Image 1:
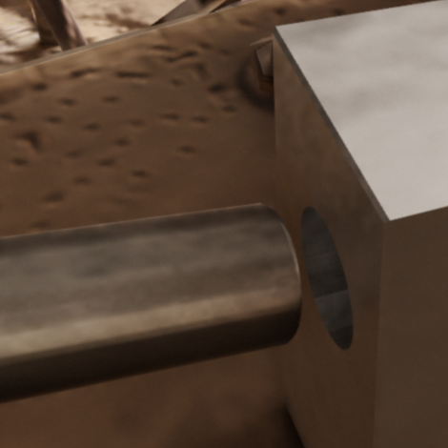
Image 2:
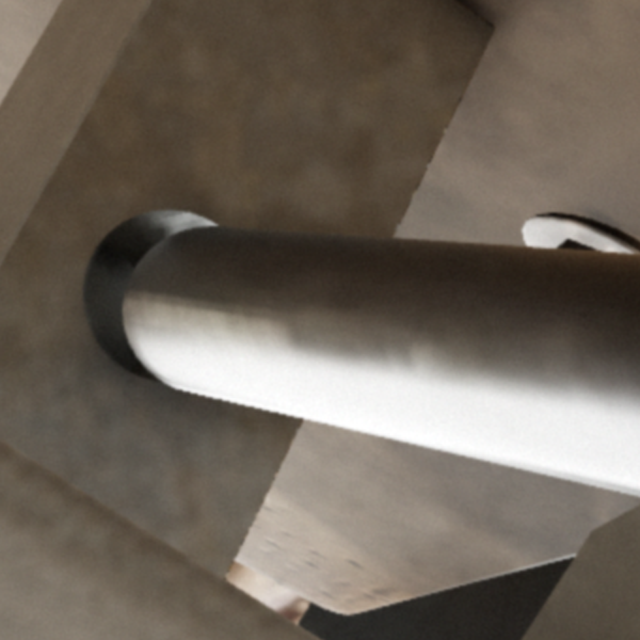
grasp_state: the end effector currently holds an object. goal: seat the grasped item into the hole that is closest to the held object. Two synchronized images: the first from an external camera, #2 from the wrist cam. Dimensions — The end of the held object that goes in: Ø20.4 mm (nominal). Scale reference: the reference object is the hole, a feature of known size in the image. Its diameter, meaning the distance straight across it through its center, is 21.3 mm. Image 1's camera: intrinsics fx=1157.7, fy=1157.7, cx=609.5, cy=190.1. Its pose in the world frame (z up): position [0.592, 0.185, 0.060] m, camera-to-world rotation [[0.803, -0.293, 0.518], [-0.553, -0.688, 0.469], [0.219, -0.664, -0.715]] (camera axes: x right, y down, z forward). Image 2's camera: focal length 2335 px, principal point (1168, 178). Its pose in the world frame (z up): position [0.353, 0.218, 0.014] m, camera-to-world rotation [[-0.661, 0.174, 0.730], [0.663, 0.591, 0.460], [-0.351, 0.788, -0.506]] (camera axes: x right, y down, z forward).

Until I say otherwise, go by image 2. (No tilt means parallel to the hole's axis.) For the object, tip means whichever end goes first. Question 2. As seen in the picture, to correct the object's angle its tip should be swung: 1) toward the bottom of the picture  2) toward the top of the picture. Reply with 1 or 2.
1

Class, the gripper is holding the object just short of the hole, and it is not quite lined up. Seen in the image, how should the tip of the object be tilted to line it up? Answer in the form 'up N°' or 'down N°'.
down 6°

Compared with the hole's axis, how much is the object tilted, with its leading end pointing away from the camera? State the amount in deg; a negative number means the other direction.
7

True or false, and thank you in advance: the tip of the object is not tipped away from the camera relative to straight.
False

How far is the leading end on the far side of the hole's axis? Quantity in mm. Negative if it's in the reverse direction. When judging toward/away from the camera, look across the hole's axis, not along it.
1
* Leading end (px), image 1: (274, 273)
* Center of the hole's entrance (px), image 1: (326, 278)
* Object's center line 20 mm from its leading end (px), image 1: (125, 298)
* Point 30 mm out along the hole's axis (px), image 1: (102, 338)
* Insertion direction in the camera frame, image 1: [0.85, -0.22, 0.47]
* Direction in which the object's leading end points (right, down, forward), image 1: [0.80, -0.12, 0.59]
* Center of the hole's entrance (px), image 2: (172, 296)
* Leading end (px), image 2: (209, 309)
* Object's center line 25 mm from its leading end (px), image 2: (285, 320)
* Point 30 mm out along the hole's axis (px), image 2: (288, 274)
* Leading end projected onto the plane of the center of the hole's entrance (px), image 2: (185, 313)
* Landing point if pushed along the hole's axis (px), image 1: (320, 261)

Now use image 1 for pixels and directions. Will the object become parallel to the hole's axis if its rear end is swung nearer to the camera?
No

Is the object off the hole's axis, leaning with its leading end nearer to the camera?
No
